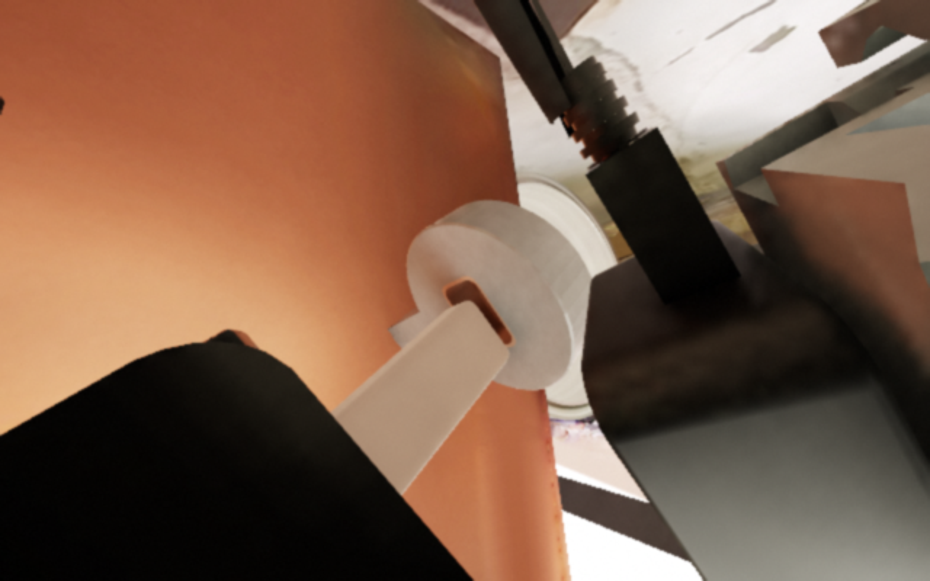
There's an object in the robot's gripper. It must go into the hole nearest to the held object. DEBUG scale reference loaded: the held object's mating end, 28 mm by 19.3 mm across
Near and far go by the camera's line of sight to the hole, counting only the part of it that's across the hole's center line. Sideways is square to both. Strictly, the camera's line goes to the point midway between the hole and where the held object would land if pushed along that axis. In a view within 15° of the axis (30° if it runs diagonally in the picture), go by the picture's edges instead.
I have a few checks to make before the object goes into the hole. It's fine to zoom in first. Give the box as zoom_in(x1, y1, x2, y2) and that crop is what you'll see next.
zoom_in(280, 250, 570, 540)
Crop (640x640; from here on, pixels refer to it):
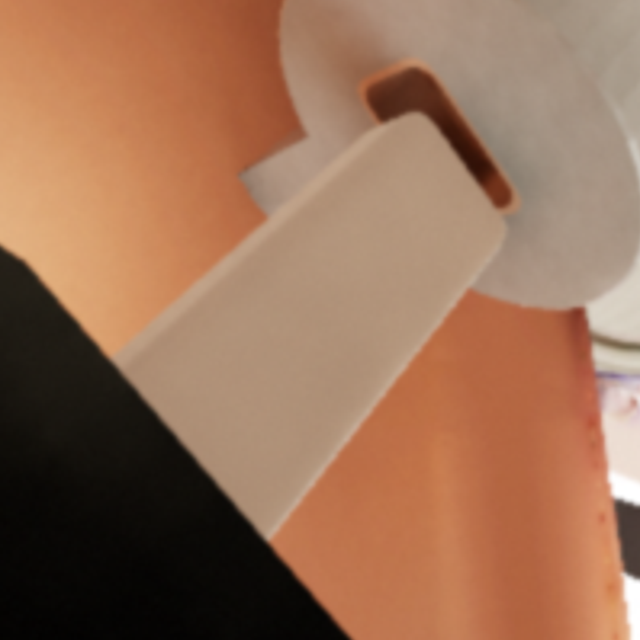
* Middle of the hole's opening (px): [435, 145]
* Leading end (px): [442, 175]
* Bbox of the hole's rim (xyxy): [356, 60, 521, 216]
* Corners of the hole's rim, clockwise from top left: [356, 91], [422, 60], [521, 204], [445, 216]
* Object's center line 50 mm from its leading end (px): [231, 398]
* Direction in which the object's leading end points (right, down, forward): [0.60, -0.53, 0.60]
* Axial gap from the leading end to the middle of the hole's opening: 2 mm
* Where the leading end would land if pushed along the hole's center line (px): [449, 167]
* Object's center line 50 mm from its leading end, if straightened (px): [229, 398]

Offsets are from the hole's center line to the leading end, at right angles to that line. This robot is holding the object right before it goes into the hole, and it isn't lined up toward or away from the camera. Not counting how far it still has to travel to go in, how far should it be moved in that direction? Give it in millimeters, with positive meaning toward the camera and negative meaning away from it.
+2 mm

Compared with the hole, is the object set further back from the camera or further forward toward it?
Further back
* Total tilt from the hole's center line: 1 deg
